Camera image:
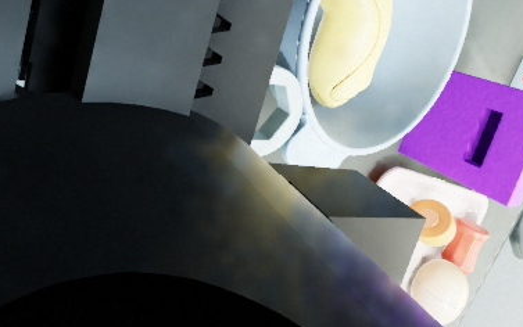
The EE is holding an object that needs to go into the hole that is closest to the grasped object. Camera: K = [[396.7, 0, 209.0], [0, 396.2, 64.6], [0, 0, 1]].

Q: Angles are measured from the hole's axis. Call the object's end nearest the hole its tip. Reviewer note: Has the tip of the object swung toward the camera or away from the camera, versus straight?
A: The tip has swung 4° toward the camera.
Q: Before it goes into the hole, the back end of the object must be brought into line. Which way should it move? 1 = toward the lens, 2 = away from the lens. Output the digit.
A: 1
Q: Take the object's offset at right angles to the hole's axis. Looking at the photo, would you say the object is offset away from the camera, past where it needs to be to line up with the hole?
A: Yes
